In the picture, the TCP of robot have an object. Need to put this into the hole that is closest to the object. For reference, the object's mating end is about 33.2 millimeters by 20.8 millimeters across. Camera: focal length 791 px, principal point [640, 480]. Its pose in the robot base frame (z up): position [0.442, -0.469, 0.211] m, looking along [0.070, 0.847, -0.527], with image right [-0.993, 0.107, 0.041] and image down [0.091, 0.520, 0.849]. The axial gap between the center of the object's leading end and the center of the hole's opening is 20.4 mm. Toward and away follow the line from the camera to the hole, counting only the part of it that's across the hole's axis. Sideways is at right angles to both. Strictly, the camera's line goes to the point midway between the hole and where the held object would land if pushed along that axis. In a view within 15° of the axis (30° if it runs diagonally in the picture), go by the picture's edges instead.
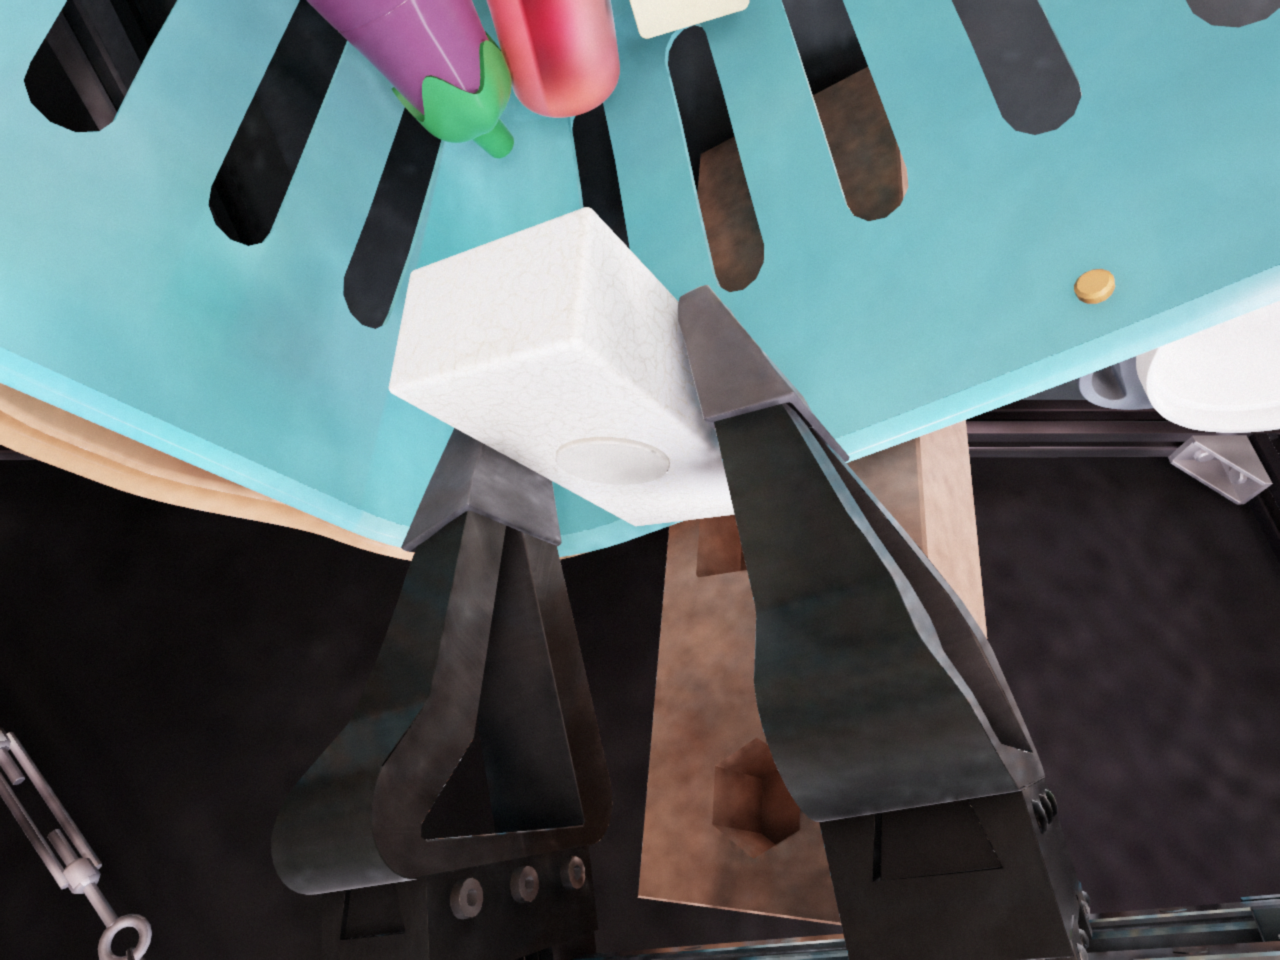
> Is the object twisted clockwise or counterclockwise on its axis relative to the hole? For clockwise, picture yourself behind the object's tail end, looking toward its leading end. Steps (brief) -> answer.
Across its leading end, its midline runs from [705, 519] to [708, 424]
Matched to the hole, that would run from [706, 519] to [707, 425]
So it's rolled about 2° clockwise
So: clockwise
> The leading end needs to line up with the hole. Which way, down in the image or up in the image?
down
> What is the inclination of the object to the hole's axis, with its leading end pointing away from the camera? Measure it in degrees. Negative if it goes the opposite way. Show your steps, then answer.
Leading end at [706, 471]
50 mm back along its center line: [562, 361]
If it were straight, that would be at [536, 344]
The difference has a component of 27.4 px towards the camera
At about 3.52 px/mm, that's 27.4 / 3.52 = 7.8 mm
Its tail end leans asin(7.8 / 50) = 9° that way, so its leading end points away from the camera
So: 9
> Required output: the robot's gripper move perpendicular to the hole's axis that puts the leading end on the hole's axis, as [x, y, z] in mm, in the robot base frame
[-0.9, -0.5, 3.7]
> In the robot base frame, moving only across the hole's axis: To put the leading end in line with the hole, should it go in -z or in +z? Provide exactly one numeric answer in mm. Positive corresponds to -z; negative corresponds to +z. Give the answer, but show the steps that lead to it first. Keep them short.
Move down in the image ≈ 1.6 mm, along [0.66, 0.40, 0.63]
Move away from the camera ≈ -3.5 mm, along [0.54, 0.33, -0.78]
z: 1.6 × 0.63 + -3.5 × -0.78 = 3.7 mm
So: -3.7
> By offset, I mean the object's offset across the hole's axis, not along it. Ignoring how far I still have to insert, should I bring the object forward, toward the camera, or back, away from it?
I should bring it forward.
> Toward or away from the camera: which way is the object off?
Away from the camera
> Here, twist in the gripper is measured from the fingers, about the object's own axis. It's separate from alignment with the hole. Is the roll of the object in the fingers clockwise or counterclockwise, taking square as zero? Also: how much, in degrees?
clockwise, 12°
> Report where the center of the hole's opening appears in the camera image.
[763, 521]
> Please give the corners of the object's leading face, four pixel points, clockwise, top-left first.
[640, 437], [783, 411], [783, 510], [634, 527]
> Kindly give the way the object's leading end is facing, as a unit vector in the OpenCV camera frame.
[0.51, 0.33, 0.79]
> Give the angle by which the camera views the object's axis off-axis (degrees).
34°
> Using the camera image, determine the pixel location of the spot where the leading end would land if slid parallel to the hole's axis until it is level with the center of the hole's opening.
[757, 508]
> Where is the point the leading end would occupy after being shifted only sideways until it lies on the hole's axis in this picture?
[712, 484]
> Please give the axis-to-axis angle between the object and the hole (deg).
9°
